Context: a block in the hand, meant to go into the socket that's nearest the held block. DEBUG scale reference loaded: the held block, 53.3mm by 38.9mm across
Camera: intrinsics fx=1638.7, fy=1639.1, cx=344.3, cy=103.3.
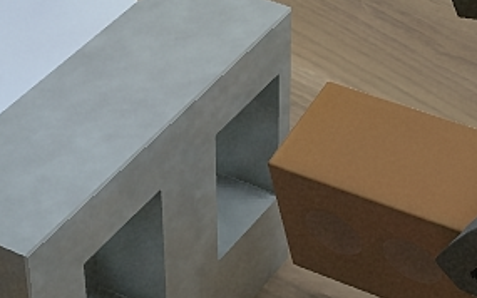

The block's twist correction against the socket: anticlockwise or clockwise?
The twist correction is clockwise.
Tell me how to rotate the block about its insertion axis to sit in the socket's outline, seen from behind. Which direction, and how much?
Clockwise, 14 degrees
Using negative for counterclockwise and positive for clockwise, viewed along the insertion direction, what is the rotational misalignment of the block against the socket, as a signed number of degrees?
-14°
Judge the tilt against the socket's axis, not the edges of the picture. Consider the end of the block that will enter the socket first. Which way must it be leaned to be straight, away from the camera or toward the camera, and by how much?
Toward the camera, 3°
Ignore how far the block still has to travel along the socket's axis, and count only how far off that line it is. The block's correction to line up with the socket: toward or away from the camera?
Away
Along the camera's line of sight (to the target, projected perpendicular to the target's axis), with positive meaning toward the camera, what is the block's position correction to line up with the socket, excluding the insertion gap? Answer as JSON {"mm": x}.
{"mm": -2.7}
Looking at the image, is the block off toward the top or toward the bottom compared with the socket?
It's off toward the top of the image.
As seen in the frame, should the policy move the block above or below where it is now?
Below
